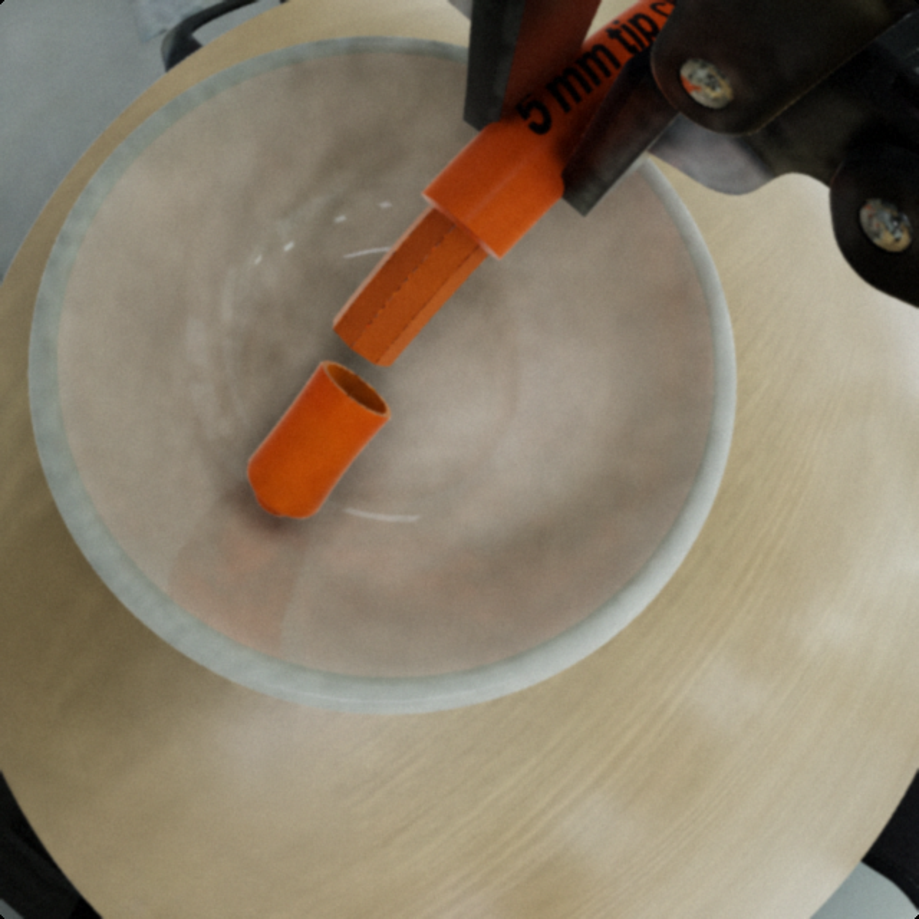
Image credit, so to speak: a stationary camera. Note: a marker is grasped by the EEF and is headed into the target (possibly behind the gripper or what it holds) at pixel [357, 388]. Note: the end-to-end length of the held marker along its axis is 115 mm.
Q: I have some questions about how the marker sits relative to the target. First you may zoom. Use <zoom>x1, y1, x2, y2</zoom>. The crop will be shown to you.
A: <zoom>170, 180, 520, 530</zoom>
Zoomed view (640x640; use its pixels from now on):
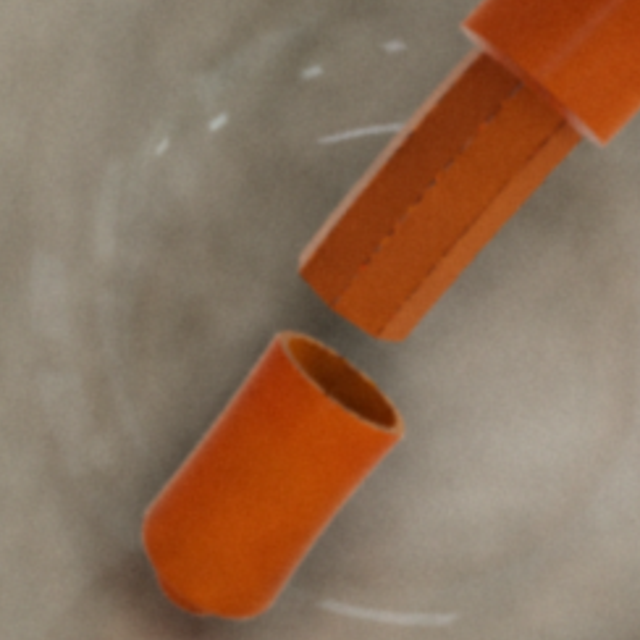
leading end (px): (350, 298)
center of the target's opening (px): (343, 381)
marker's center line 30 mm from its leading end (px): (553, 63)
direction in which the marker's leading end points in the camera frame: [-0.66, 0.68, 0.31]
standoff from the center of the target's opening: 8.4 mm
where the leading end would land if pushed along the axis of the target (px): (298, 363)

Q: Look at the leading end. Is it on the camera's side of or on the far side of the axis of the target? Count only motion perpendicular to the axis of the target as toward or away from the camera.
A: camera's side

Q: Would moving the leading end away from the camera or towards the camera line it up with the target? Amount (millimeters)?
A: away, 5.3 mm

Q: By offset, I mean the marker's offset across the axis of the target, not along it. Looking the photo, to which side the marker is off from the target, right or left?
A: Left

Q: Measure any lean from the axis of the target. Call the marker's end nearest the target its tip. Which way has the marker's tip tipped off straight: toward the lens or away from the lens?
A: Away from the lens, by 5°.

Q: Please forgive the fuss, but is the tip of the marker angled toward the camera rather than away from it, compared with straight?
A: No
